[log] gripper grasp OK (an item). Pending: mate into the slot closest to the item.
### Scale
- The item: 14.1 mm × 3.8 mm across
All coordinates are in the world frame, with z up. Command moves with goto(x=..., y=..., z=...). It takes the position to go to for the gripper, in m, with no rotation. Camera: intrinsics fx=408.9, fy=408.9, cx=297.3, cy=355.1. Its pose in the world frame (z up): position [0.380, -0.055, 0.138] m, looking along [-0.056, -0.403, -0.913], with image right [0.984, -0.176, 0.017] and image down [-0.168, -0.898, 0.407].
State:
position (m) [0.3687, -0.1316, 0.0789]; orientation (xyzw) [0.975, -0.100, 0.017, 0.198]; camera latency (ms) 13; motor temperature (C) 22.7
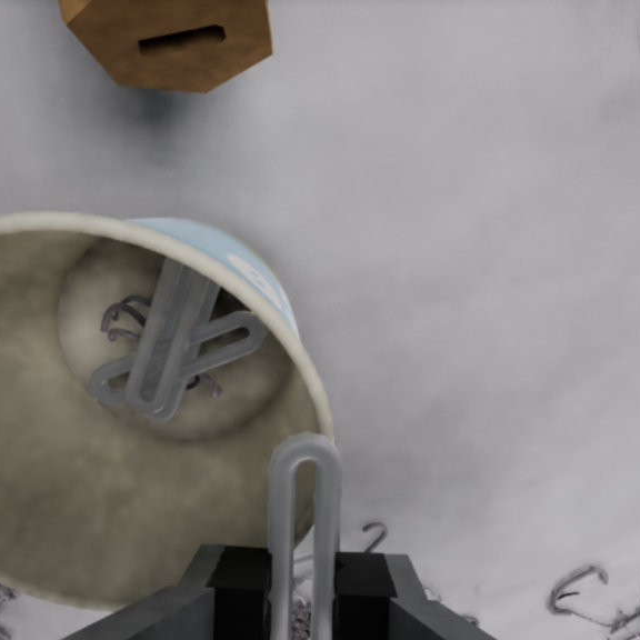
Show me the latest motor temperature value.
22.7 C
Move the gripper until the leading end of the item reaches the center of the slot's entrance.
goto(x=0.3596, y=-0.0645, z=0.0592)
